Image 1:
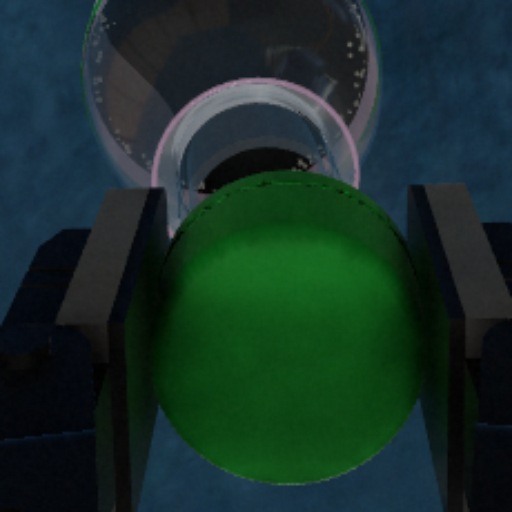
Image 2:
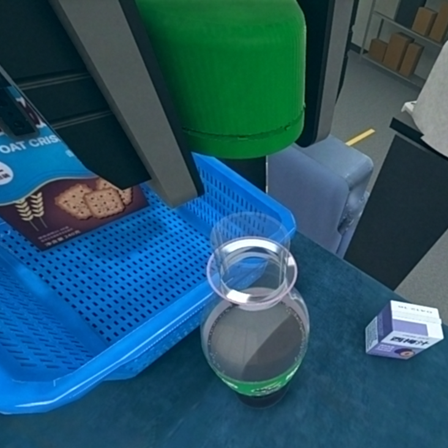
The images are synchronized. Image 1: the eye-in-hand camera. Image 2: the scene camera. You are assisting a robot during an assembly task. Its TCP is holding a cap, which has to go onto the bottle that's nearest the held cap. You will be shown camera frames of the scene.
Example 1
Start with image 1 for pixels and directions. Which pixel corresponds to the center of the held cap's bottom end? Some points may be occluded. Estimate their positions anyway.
x=288, y=293
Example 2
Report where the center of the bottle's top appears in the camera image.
x=264, y=219
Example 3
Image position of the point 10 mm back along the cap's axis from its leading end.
x=287, y=332
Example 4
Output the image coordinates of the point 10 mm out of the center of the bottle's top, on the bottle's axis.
x=270, y=246
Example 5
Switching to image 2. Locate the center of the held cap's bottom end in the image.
x=231, y=113
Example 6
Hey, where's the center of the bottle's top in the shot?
x=252, y=237
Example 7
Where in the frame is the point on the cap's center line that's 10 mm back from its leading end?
x=218, y=49
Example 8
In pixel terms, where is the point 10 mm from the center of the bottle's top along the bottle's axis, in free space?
x=250, y=213
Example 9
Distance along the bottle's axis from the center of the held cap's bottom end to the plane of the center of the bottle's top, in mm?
33.9 mm
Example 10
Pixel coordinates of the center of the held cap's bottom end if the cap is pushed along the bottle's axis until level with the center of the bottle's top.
x=244, y=230
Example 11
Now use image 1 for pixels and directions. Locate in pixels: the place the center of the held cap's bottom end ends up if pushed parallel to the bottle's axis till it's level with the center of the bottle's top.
x=264, y=192
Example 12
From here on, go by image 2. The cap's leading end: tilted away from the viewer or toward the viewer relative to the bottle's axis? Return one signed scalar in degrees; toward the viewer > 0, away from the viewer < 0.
-3
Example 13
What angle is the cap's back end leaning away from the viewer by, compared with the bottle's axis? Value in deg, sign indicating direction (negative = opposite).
-3
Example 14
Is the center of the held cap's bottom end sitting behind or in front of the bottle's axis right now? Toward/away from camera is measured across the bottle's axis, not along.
Behind
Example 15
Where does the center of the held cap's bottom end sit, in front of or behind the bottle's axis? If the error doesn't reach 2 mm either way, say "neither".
Behind
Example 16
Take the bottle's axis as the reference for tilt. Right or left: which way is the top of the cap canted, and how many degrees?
Left, 5 degrees
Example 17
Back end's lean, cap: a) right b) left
b
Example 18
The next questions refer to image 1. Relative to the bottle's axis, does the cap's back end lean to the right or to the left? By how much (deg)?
Left, 6 degrees
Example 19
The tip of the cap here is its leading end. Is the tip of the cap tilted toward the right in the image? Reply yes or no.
yes
